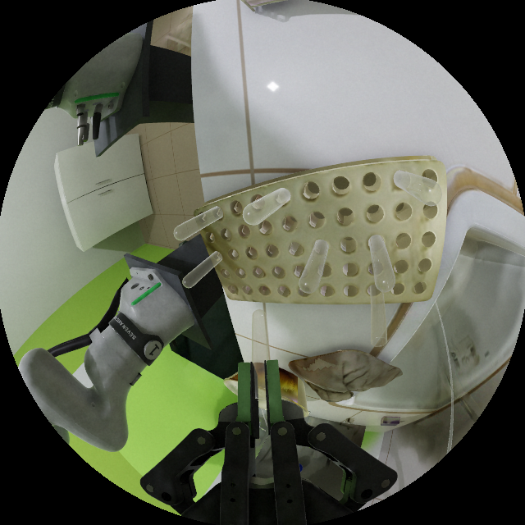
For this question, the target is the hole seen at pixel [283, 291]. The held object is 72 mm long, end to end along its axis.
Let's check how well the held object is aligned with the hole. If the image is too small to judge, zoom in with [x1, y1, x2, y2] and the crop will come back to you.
[200, 230, 330, 360]
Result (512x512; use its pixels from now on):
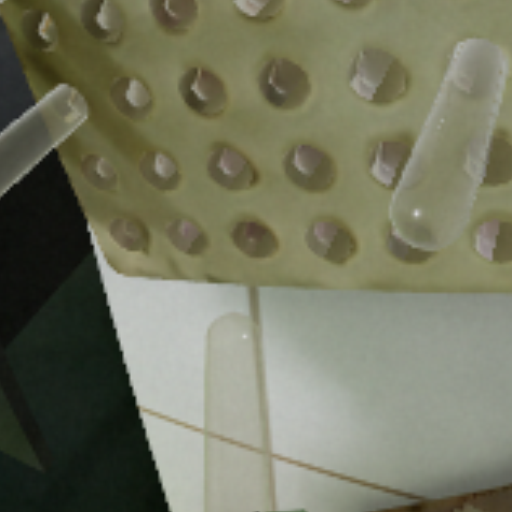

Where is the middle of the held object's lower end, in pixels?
x=232, y=318

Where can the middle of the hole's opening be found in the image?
x=328, y=241

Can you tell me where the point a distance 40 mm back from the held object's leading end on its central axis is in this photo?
x=236, y=492

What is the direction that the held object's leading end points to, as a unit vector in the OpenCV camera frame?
[-0.03, -0.60, 0.80]

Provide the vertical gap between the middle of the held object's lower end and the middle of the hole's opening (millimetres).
35.6 mm

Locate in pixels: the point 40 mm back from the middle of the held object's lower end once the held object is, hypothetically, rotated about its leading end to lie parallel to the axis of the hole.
x=136, y=468

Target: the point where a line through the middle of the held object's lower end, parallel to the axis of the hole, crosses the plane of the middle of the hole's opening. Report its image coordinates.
x=295, y=216

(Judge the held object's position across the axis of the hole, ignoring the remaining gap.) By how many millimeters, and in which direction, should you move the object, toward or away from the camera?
2.0 mm away from the camera

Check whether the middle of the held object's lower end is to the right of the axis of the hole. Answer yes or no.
No

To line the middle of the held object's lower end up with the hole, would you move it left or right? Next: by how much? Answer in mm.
Right, 9.9 mm

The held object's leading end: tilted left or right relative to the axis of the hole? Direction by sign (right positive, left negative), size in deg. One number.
-25

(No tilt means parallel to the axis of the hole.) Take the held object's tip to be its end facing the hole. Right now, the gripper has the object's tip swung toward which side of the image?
Left

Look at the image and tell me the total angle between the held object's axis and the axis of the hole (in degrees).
26°
